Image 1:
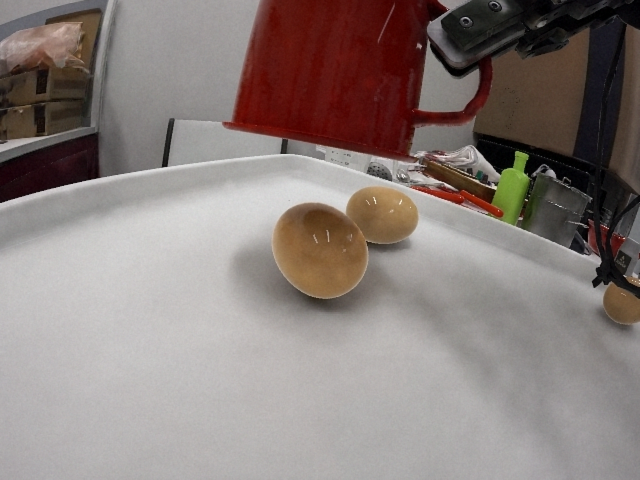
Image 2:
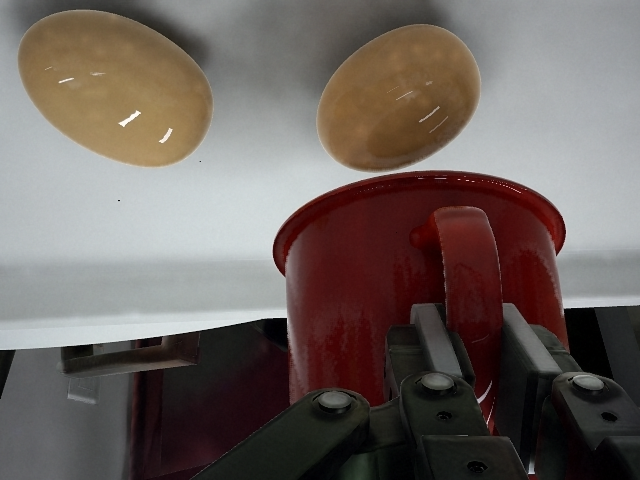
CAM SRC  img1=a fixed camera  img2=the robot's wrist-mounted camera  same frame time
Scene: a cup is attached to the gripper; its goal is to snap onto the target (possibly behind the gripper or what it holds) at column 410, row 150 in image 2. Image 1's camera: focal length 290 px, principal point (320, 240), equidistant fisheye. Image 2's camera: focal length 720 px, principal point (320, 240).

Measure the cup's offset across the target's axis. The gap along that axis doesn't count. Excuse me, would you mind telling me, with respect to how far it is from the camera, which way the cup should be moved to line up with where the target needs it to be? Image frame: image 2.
Nearer the camera

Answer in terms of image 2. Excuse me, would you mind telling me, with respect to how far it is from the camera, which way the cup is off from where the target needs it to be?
Too far from the camera

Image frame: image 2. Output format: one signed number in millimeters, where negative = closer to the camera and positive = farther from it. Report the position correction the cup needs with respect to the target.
-9

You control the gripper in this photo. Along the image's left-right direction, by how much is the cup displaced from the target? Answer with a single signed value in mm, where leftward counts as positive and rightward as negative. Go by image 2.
+3 mm

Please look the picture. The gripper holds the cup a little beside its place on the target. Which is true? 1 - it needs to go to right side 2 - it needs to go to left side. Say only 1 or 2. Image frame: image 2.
1

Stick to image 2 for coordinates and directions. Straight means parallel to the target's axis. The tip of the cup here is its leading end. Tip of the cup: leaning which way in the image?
Right

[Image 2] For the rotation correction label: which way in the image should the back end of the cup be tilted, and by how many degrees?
Right, 3.2°
